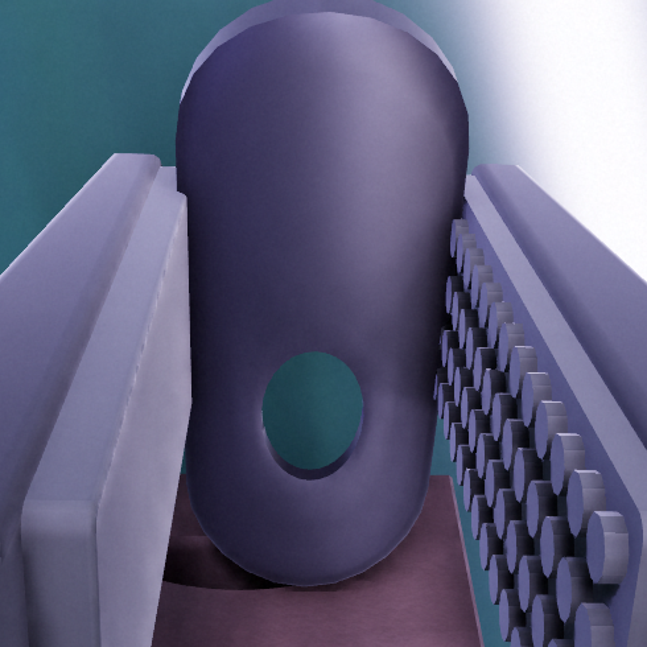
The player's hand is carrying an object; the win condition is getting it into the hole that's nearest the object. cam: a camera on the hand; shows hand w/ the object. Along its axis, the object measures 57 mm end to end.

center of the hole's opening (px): (240, 562)
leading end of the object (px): (304, 571)
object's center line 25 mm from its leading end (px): (312, 362)
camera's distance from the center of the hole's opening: 12.6 cm
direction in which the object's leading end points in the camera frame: [-0.04, 0.83, 0.55]
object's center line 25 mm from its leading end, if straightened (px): (309, 358)
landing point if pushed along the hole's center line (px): (304, 578)

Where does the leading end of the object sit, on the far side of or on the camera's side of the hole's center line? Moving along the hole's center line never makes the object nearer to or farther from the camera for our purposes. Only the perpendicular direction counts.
camera's side

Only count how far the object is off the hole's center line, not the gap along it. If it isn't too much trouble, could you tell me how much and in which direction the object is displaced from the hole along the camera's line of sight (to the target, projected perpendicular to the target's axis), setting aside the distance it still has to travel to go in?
2.5 mm toward the camera

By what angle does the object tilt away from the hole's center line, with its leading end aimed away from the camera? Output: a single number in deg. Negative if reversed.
1

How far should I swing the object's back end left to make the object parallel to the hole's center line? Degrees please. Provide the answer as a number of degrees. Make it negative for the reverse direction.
1
